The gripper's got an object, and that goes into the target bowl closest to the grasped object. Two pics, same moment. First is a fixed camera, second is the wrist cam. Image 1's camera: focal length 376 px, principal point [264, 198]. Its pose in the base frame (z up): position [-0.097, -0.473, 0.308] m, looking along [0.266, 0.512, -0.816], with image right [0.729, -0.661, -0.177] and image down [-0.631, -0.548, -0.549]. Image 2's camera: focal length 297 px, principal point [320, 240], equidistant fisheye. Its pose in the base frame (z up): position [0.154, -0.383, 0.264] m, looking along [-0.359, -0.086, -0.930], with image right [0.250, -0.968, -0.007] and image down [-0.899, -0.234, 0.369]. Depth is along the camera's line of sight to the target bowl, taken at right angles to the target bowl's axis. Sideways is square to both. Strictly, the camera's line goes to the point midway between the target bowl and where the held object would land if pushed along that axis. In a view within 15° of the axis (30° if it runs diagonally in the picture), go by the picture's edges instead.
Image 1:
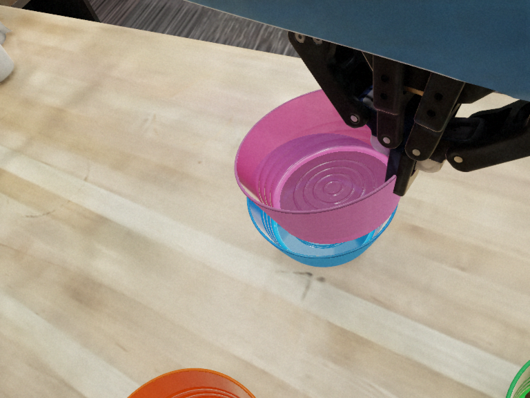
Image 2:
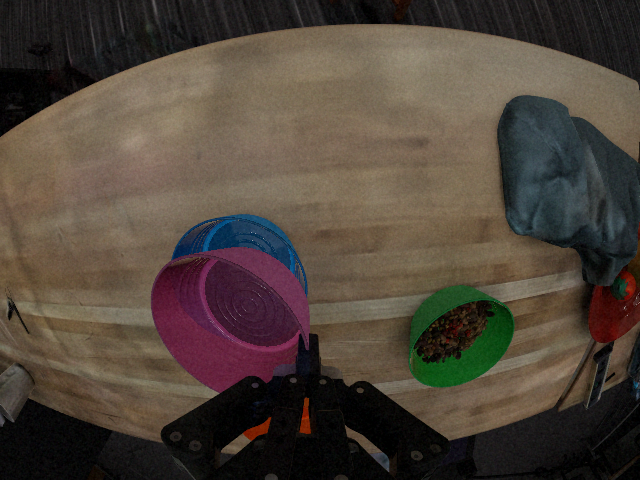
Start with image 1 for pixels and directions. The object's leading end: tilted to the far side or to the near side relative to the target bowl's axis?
Near side

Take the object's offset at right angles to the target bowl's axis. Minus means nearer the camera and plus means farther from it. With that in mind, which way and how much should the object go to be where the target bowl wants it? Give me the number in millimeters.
+12.8 mm

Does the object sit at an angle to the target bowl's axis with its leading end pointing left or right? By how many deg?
9.4° right

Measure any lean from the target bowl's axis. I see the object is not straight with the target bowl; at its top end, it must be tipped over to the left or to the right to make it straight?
It must be tipped to the right.

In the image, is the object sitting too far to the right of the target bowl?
Yes

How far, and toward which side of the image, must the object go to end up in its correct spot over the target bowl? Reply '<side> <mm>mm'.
left 10.3mm
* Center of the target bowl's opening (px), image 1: [320, 189]
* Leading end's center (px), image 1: [334, 191]
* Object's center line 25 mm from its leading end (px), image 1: [327, 167]
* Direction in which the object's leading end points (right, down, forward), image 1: [0.33, 0.64, 0.69]
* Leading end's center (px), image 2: [251, 303]
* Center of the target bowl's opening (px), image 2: [235, 287]
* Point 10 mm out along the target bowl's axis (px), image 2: [232, 293]
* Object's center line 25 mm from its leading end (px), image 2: [236, 320]
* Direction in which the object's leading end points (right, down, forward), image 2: [0.22, -0.33, 0.92]
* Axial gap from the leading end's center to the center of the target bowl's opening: 13.9 mm
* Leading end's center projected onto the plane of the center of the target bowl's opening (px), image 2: [254, 293]
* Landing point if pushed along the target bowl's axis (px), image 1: [334, 201]

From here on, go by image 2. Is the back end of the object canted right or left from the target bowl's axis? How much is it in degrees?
11.9° left
